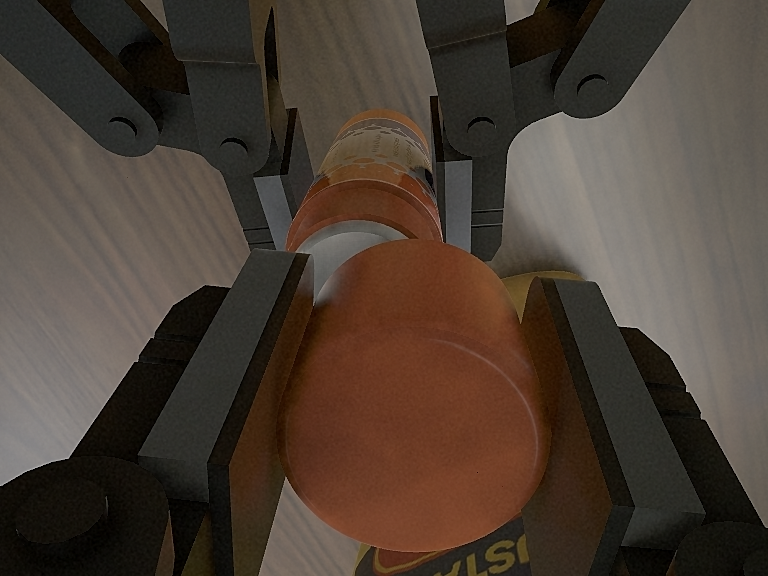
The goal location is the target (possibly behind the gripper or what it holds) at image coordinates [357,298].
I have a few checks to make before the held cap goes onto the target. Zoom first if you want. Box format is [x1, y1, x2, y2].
[220, 80, 630, 490]
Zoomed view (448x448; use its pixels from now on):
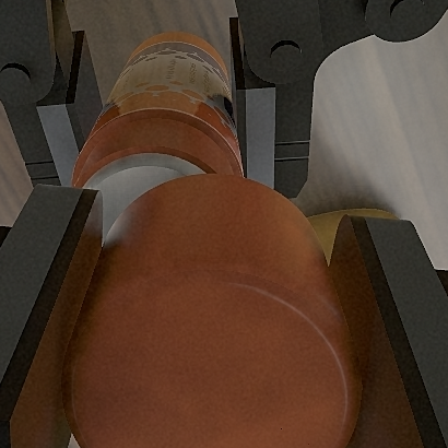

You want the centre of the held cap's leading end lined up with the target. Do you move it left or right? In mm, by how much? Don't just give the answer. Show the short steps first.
Leading end at [211, 281], target at [149, 238]
Gap along the axis ≈ 12.7 mm
Pushed straight on, it lands at [211, 238]
Its miss has a component of 61.1 px right
Scale that way ≈ 7.34 px/mm
Offset = 61.1 / 7.34 = 8.3 mm
Final answer: left, 8.3 mm

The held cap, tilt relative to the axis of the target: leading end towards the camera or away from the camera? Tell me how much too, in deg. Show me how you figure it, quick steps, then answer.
If it were straight, the held cap would be seen about 28° from end-on
It's seen about 26° from end-on
Its rear end leans 28 - 26 = 2° towards the camera, so its leading end points away from the camera
Final answer: away, 2°

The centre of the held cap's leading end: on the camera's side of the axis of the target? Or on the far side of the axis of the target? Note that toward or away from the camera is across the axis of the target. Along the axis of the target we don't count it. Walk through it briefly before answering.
Leading end at [211, 281], target at [149, 238]
Gap along the axis ≈ 12.7 mm
Pushed straight on, it lands at [211, 238]
Its miss has a component of 5.7 px towards the camera
Scale that way ≈ 6.69 px/mm
Offset = 5.7 / 6.69 = 0.9 mm
Final answer: camera's side
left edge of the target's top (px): [66, 230]
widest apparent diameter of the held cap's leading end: 228 px
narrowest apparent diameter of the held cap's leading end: 204 px
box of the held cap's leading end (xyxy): [98, 172, 326, 378]
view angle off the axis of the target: 25°
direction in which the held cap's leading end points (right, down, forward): [0.05, -0.38, 0.93]
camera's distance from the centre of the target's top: 9.9 cm
